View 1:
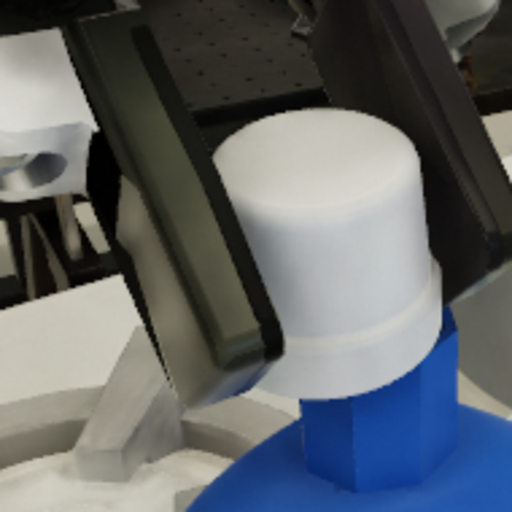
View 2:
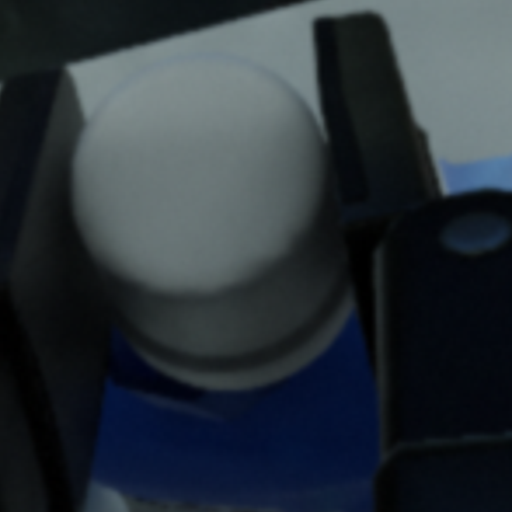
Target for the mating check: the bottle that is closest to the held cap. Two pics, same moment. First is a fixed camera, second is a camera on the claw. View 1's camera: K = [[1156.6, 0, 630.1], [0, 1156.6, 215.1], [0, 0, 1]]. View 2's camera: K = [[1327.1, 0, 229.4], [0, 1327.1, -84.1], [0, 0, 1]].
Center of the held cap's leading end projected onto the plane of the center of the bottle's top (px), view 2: (238, 261)

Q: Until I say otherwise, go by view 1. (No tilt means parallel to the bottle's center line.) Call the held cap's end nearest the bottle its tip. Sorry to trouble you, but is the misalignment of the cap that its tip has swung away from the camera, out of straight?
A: Yes

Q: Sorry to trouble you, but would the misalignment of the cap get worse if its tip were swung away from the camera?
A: Yes
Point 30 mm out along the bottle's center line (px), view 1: (365, 92)
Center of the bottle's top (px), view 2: (176, 295)
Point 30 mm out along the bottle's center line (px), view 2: (88, 224)
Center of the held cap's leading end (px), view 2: (232, 254)

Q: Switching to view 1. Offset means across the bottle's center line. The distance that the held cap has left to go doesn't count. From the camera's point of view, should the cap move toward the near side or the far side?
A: Toward the far side.
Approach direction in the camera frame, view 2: [0.19, 0.44, 0.88]
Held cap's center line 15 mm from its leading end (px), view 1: (320, 218)
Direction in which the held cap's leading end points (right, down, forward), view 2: [0.13, 0.53, 0.84]
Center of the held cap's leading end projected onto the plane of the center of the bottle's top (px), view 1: (332, 346)
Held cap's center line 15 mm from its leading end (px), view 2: (209, 200)

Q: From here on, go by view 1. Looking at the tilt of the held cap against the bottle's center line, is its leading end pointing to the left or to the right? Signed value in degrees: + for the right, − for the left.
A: +1

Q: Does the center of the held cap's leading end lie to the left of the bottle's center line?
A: Yes

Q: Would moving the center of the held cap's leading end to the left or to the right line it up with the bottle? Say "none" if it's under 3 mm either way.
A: Right
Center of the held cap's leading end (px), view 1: (331, 323)
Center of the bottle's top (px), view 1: (374, 320)

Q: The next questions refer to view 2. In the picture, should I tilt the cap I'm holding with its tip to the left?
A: No

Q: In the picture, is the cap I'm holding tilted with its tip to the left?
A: Yes
